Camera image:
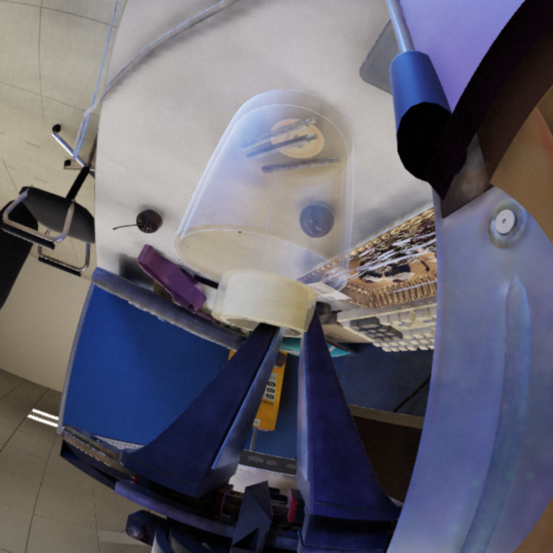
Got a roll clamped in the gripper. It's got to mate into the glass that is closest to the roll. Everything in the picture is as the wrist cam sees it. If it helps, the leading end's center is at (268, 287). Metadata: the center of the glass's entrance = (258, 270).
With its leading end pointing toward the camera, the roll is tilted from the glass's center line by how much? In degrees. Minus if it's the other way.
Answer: 1
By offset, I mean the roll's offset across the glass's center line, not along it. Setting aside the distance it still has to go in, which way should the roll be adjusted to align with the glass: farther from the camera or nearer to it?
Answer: Farther
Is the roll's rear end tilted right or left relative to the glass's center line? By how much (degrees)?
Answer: Right, 1°
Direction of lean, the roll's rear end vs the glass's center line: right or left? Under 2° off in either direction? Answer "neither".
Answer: neither
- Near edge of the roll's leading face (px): (273, 272)
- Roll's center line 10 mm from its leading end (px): (263, 310)
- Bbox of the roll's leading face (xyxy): [221, 268, 317, 301]
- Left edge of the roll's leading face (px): (221, 276)
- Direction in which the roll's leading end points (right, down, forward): [0.19, -0.93, 0.30]
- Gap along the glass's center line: 8.6 mm
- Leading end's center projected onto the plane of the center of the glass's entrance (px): (272, 268)
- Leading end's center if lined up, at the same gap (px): (254, 288)
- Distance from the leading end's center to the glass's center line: 8.5 mm
